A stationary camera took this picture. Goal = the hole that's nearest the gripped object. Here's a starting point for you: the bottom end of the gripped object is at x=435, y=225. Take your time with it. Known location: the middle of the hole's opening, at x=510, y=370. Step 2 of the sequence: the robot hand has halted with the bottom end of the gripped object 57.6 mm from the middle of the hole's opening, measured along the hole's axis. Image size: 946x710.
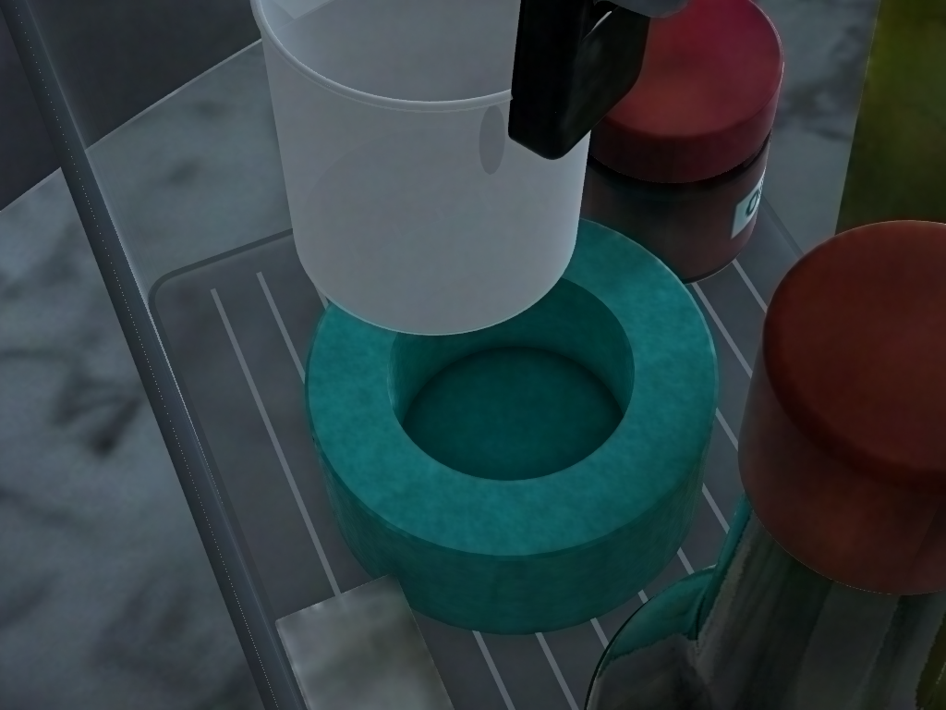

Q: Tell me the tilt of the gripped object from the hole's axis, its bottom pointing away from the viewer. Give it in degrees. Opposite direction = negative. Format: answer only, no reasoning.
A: -3

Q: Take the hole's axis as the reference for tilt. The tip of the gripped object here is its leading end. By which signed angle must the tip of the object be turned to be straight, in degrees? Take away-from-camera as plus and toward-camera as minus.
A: +3°

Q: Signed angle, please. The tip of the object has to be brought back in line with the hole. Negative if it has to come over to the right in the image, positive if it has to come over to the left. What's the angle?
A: -3°

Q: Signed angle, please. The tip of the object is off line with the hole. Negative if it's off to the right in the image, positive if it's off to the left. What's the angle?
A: 3°

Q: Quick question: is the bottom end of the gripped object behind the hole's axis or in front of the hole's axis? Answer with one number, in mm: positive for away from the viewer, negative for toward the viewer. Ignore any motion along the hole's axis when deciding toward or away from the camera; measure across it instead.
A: -8.6

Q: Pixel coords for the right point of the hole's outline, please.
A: x=634, y=361

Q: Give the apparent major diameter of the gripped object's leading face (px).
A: 282 px

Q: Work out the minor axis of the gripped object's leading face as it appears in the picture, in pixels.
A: 214 px

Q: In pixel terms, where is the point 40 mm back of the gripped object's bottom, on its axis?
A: x=433, y=30

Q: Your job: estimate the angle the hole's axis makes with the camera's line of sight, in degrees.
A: 32 degrees

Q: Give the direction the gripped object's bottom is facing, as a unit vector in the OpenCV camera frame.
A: [-0.01, 0.59, 0.81]

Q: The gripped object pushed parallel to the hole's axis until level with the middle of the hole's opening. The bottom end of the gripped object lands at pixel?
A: x=455, y=413

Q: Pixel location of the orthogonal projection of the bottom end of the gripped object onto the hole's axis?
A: x=501, y=177
